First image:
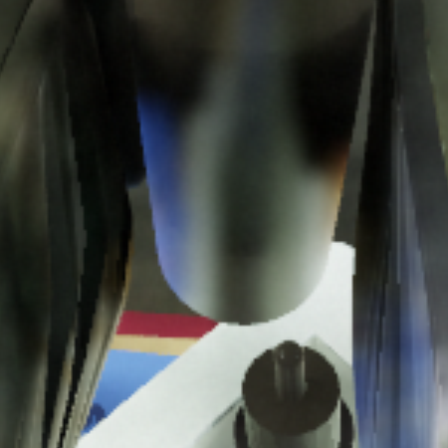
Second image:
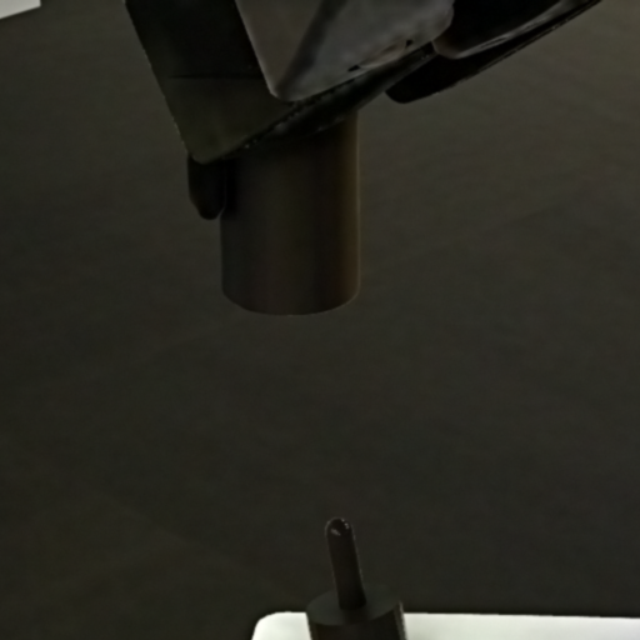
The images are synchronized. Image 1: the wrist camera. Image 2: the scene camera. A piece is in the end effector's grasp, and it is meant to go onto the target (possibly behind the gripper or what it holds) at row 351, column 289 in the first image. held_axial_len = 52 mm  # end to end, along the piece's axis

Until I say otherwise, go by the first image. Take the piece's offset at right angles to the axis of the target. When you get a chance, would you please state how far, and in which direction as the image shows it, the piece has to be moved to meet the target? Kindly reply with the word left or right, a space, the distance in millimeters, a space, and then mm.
right 3.7 mm
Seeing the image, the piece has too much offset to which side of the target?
The left
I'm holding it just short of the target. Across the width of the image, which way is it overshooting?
To the left.
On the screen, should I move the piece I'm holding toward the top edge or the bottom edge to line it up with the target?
bottom
